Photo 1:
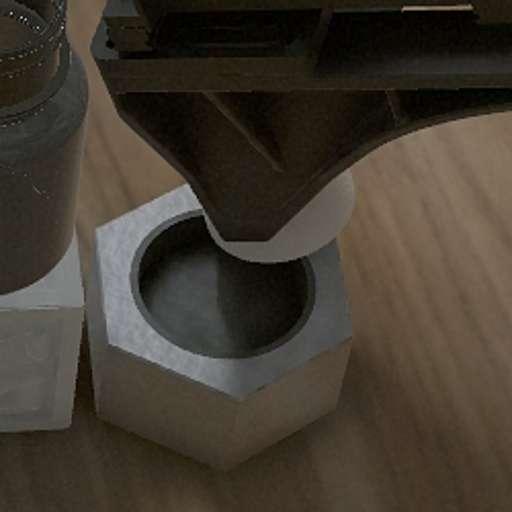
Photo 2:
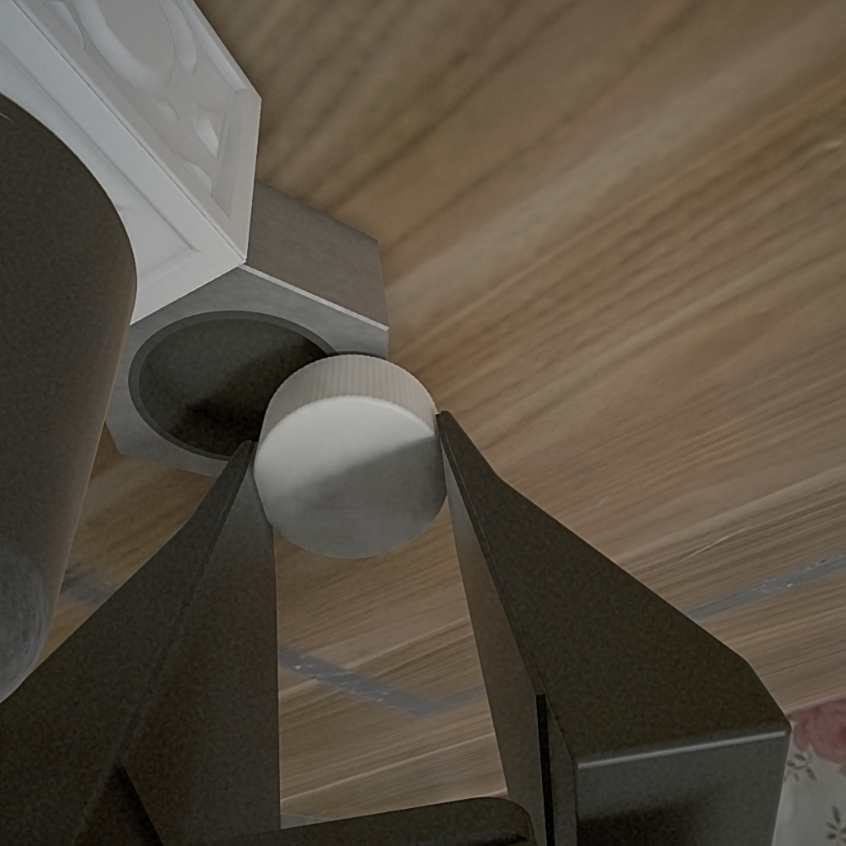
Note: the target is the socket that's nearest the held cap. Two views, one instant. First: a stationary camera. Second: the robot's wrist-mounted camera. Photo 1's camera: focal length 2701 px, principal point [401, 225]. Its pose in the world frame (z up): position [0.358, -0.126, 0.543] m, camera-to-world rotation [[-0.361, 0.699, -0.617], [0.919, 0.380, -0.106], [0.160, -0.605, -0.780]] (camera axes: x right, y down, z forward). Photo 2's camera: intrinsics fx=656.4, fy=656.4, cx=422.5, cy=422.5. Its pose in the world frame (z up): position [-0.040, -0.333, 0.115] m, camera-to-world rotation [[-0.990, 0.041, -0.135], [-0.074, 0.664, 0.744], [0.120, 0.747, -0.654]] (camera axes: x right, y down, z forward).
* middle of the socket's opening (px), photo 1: [223, 282]
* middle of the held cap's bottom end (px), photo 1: [280, 205]
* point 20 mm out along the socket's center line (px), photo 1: [232, 232]
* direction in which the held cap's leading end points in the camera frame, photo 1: [0.16, 0.66, 0.74]
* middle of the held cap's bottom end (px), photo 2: [353, 434]
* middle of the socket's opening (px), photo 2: [244, 395]
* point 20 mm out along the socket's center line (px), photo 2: [239, 471]
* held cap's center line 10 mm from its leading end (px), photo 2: [352, 460]
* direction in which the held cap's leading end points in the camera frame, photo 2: [-0.08, -0.49, 0.87]
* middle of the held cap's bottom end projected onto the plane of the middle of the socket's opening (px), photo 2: [351, 407]
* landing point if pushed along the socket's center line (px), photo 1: [276, 225]
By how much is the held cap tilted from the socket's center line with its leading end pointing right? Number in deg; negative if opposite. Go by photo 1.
19.1
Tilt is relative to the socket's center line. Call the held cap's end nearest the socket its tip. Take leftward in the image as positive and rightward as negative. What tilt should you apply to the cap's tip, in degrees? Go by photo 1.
19.1°
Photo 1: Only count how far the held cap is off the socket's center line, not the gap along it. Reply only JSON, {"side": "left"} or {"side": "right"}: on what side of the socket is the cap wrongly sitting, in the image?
{"side": "right"}
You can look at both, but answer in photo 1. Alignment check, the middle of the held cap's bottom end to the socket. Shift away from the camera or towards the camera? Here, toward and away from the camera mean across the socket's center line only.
towards
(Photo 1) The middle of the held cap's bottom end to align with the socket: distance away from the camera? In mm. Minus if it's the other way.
-20
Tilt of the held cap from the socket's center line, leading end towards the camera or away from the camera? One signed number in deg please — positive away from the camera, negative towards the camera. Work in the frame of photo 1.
-1.8
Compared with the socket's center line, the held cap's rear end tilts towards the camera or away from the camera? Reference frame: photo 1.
away
